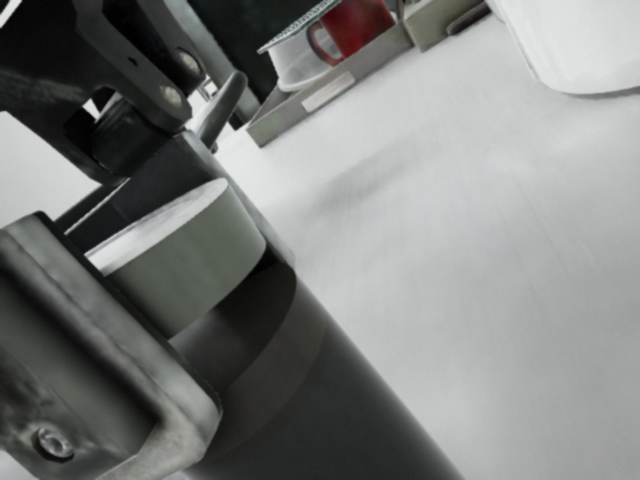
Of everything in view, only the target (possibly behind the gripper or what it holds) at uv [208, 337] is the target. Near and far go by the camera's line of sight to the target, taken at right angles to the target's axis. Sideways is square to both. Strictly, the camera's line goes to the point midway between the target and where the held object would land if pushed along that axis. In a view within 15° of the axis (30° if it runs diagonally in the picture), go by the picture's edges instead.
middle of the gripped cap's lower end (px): (166, 301)
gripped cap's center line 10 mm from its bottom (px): (132, 254)
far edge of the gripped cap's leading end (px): (150, 286)
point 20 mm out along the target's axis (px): (131, 259)
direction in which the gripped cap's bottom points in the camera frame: [0.49, 0.83, 0.28]
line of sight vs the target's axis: 68°
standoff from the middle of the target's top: 10.9 mm
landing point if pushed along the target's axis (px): (207, 343)
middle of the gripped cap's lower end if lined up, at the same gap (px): (168, 296)

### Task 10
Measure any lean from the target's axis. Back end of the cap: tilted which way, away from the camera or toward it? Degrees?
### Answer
Away from the camera, 3°

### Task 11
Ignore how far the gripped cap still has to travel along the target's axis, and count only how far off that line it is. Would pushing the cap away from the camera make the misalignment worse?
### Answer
No

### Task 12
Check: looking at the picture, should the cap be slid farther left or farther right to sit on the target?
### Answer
Farther right
